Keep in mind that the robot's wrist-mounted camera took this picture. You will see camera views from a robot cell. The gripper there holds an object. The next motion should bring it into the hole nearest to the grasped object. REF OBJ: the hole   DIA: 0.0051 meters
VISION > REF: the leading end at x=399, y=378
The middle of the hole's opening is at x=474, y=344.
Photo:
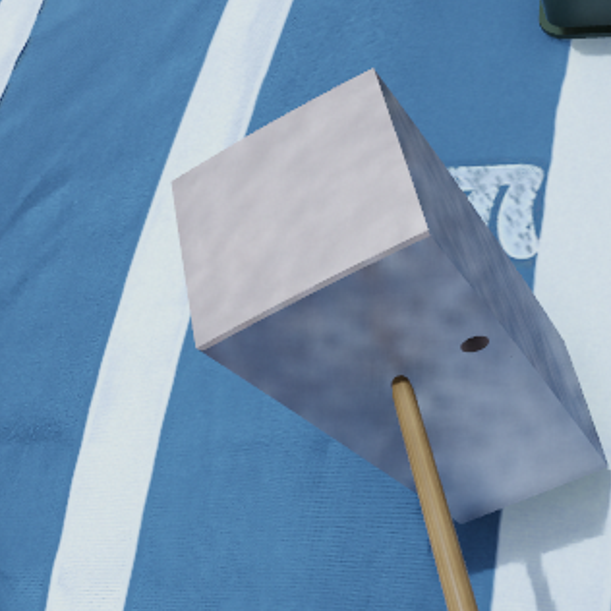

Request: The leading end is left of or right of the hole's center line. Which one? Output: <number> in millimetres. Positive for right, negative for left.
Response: -14.2
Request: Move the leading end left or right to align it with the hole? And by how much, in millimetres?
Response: 14.2 mm right
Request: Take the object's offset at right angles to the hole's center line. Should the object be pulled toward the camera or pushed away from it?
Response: pulled
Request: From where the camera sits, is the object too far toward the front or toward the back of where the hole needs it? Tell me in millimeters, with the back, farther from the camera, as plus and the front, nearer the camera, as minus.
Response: +1.0 mm
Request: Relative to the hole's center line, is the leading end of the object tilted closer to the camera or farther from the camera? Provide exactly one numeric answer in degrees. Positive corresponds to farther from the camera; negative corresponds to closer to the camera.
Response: +1
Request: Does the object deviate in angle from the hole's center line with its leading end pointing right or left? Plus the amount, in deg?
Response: 0 degrees
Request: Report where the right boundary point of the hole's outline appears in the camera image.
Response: x=489, y=340
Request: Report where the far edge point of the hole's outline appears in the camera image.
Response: x=476, y=351
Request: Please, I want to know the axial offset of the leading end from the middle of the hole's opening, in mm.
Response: 1.8
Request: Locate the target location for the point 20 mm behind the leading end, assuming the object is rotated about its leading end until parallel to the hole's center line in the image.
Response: x=427, y=480
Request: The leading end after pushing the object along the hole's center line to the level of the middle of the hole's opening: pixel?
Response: x=396, y=370
